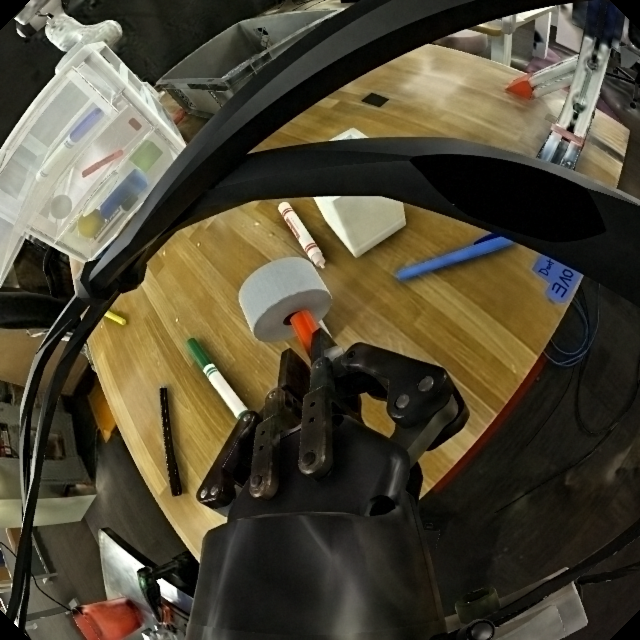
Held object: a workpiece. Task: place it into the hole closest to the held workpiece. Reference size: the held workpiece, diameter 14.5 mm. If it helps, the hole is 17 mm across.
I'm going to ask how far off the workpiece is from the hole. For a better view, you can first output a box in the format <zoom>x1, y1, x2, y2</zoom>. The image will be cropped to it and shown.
<zoom>240, 260, 340, 360</zoom>
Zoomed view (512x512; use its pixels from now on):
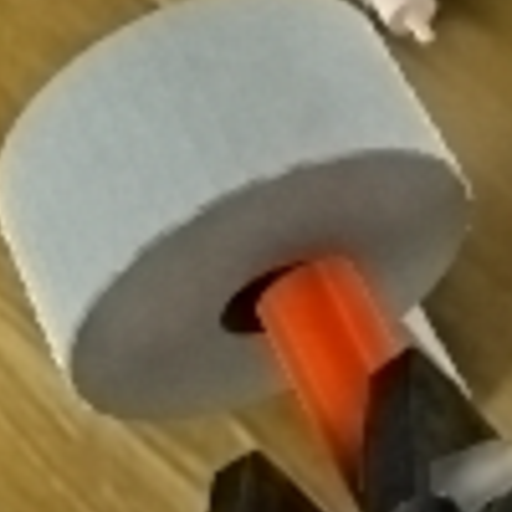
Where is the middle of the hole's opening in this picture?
[275, 299]
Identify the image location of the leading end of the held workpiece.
[303, 287]
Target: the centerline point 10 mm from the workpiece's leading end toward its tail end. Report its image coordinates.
[335, 348]
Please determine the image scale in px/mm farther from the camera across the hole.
3.1
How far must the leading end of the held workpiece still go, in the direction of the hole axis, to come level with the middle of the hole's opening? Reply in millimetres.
4 mm
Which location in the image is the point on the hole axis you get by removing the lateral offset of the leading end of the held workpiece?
[286, 320]
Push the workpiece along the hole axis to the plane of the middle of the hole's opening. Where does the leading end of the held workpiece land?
[292, 266]
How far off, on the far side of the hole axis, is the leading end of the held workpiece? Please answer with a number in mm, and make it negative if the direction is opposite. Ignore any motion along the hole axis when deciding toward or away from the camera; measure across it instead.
-7
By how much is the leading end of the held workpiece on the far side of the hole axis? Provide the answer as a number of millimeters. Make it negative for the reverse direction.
-7
